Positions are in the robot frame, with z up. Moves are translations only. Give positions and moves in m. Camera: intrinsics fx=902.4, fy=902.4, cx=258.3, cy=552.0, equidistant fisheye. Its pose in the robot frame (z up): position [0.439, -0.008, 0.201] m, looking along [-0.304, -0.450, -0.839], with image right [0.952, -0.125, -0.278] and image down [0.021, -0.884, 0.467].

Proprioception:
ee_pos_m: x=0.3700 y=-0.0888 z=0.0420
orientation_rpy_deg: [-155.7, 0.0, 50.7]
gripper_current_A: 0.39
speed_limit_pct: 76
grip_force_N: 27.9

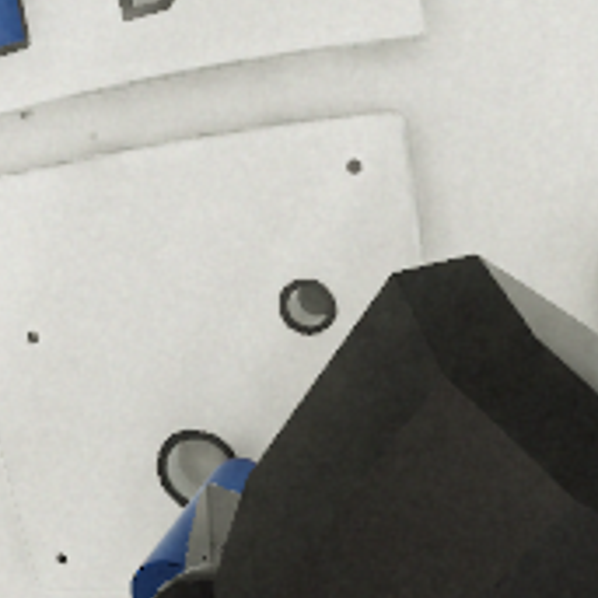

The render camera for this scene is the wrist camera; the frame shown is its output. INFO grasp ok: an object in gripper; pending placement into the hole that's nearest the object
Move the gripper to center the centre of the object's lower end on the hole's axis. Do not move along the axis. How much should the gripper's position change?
x=-0.0116 y=0.0028 z=0.0000
